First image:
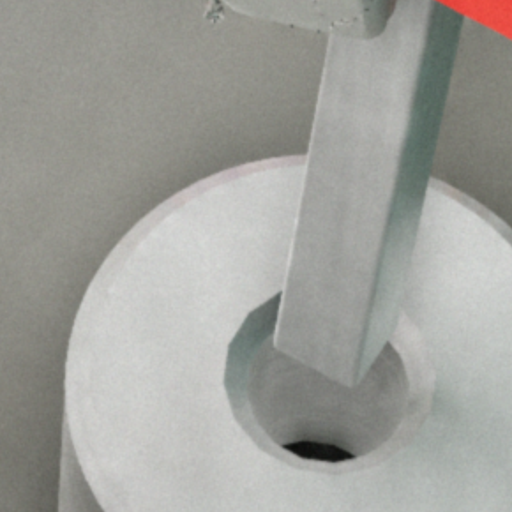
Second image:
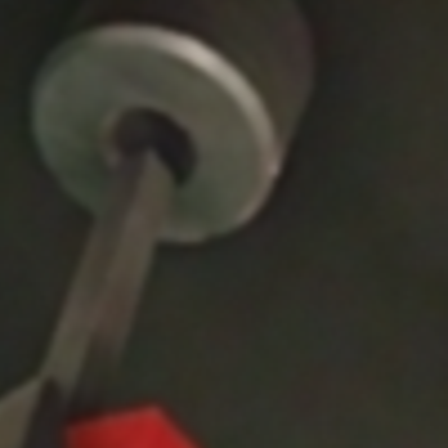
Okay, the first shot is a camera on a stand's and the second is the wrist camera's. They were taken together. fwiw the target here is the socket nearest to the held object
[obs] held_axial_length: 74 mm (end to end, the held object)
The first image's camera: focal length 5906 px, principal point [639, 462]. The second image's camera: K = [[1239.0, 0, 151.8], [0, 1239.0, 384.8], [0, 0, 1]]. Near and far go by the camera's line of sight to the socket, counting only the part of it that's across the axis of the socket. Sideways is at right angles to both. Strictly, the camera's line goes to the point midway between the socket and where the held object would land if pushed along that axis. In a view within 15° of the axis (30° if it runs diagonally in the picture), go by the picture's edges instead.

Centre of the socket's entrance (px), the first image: [329, 377]
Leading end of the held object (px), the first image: [334, 337]
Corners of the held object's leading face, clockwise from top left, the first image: [315, 281], [399, 325], [353, 394], [269, 349]
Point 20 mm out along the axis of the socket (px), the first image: [345, 273]
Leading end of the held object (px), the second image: [146, 169]
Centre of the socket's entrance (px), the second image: [147, 147]
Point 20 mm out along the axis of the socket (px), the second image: [107, 221]
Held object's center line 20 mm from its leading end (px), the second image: [117, 256]
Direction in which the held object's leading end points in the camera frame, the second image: [0.22, -0.79, 0.57]
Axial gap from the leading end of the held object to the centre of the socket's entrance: 5 mm
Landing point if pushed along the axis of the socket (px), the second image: [154, 153]
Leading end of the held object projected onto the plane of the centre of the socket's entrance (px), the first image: [331, 360]
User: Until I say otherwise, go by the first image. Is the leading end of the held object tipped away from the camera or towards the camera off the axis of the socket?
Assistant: Towards
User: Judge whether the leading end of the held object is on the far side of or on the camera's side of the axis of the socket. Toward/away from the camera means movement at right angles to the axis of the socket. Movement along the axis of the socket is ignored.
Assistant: Far side
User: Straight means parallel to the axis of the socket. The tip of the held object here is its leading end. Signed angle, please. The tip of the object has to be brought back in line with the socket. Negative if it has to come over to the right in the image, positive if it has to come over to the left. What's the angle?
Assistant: -2°
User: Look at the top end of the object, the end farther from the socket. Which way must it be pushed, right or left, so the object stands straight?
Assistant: Left
